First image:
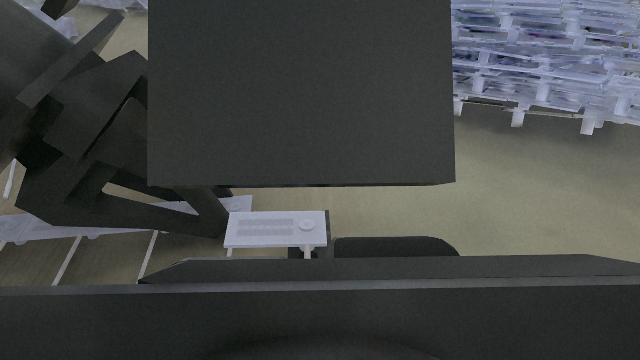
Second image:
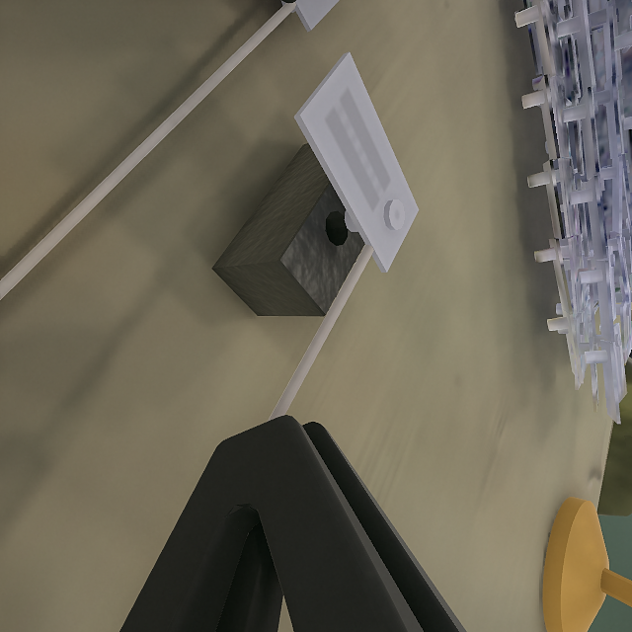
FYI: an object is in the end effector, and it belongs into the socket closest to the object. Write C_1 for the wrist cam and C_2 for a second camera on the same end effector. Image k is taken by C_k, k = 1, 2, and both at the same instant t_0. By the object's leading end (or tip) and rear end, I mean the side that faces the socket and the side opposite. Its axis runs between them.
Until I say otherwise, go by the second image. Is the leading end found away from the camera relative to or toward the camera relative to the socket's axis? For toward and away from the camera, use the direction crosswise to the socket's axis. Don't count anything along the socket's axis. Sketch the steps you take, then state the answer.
The second image: leading end at (352, 218), socket at (337, 228)
The first image: leading end at (307, 246), socket at (307, 257)
Let g be the gap along the axis, d the offset away from the second image's camera, and s the offset downward in the second image
s ≈ -1.6 mm
In the second image it looks 3.8 mm out along the axis: 0.76 g + 0.65 d + 0.01 s = 3.8
In the first image it looks 0.3 mm across the axis (right is positive): 0.66 d + 0.75 s = 0.3
Solving: g = 3.1 mm, d = 2.3 mm
Answer: Away
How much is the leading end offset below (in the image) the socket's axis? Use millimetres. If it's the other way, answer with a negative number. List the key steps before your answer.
Leading end at (352, 218), socket at (337, 228)
Gap along the axis ≈ 3.1 mm
Pushed straight in, it lands at (342, 220)
Its miss has a component of 7.0 px up in the image
Scale that way ≈ 4.32 px/mm
Offset = 7.0 / 4.32 = 1.6 mm
Answer: -1.6
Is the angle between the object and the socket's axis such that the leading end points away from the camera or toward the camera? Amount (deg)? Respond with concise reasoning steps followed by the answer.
If it were straight, the object would be seen about 51° from end-on
It's seen about 54° from end-on
Its rear end leans 54 - 51 = 3° away from the camera, so its leading end points toward the camera
Answer: Toward, 3°
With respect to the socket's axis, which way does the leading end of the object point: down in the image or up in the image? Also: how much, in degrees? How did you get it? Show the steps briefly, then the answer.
Leading end at (352, 218)
10 mm back along its center line: (389, 215)
If it were straight, that would be at (387, 212)
The difference has a component of 3.4 px down in the image
At about 4.68 px/mm, that's 3.4 / 4.68 = 0.7 mm
Its rear end leans asin(0.7 / 10) = 4° that way, so its leading end points up in the image
Answer: Up, 4°
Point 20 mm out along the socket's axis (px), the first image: (302, 218)
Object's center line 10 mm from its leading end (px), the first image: (306, 227)
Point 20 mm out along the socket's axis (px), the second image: (410, 216)
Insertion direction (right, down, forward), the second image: [-0.72, -0.01, 0.70]
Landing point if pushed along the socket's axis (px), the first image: (307, 252)
